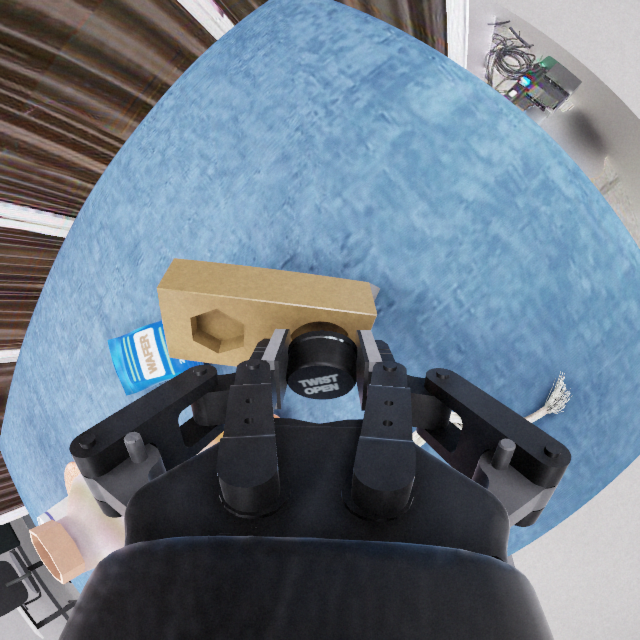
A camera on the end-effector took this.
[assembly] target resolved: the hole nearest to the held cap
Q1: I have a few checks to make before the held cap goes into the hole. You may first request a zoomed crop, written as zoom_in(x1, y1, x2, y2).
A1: zoom_in(220, 250, 380, 410)
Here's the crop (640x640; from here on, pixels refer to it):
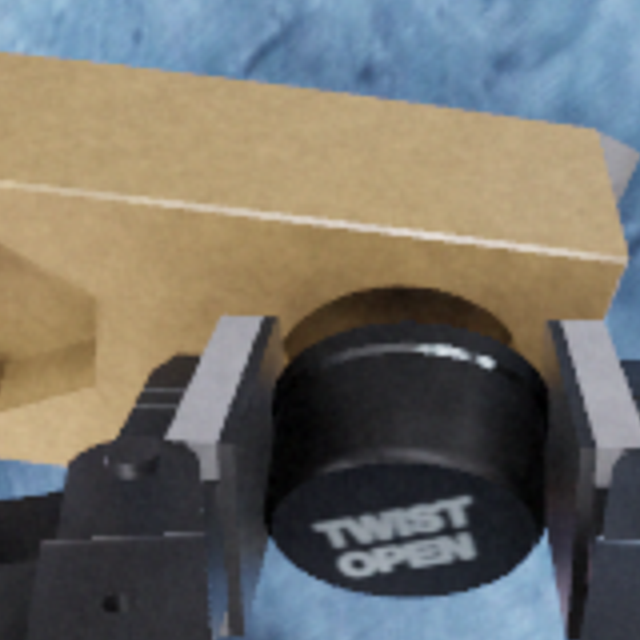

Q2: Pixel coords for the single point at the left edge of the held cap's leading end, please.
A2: x=272, y=410

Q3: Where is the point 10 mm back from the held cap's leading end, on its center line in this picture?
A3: x=409, y=483

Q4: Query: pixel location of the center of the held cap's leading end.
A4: x=411, y=412

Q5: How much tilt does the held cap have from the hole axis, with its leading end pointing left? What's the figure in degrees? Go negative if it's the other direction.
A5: -4

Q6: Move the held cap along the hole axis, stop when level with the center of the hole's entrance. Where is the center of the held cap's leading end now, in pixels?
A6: x=406, y=303

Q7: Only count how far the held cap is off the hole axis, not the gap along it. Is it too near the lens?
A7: Yes

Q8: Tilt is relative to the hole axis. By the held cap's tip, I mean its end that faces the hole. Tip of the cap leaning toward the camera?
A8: Yes

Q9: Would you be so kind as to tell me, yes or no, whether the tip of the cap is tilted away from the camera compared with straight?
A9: No

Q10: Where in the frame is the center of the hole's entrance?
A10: x=398, y=378

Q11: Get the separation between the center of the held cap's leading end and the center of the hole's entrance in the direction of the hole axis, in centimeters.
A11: 1.88

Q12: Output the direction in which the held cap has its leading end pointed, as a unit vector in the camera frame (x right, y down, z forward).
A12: [0.03, -0.74, 0.67]

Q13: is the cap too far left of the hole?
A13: no

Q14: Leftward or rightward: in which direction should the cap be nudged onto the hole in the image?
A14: Leftward

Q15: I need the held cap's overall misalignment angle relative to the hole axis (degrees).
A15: 7
